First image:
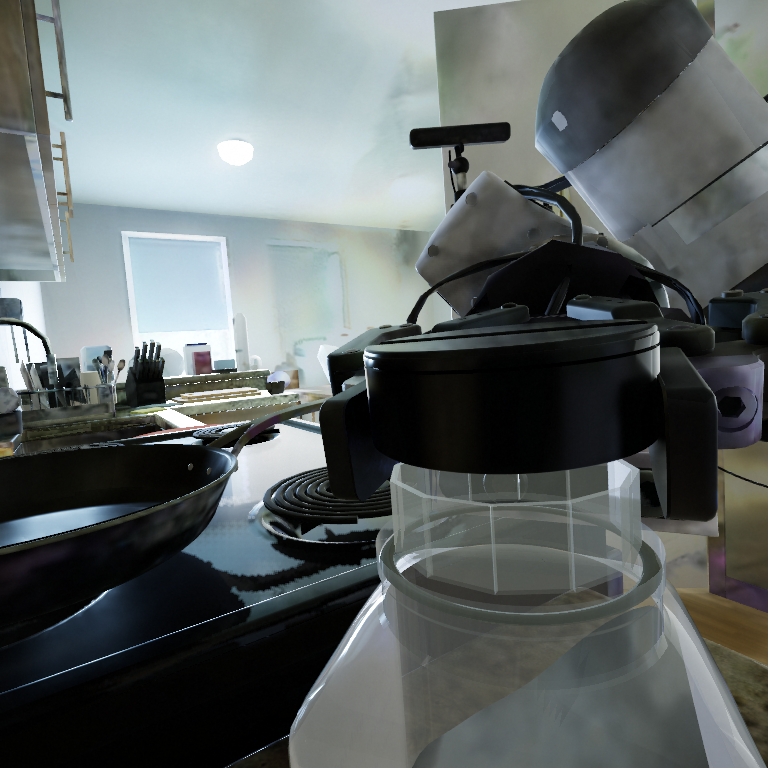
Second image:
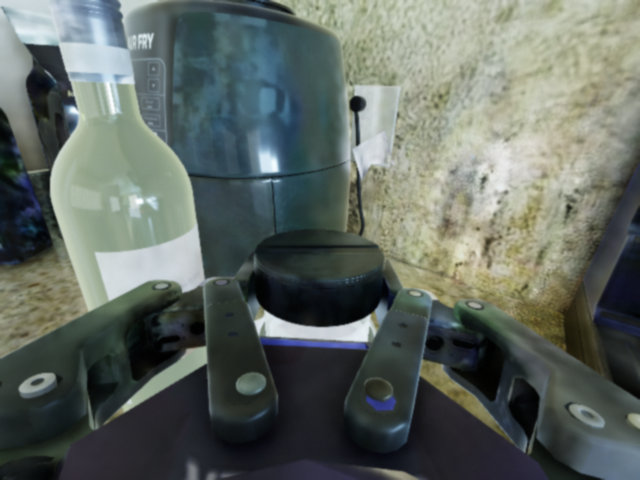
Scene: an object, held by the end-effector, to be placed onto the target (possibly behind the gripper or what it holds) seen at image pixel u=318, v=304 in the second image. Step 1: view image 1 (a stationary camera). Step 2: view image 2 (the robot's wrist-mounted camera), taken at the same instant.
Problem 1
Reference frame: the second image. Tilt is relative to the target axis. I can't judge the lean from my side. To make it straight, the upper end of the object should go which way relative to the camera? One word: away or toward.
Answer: toward

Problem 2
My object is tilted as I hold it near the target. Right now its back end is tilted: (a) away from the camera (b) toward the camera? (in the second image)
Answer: a
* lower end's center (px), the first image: (506, 428)
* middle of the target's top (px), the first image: (506, 467)
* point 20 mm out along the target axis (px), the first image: (501, 370)
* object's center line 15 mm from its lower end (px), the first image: (501, 355)
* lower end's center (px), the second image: (318, 289)
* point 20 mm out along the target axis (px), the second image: (320, 266)
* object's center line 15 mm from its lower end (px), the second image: (319, 258)
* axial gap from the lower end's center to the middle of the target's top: 0.0082 m
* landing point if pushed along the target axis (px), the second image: (317, 304)
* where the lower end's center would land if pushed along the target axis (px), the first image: (508, 467)
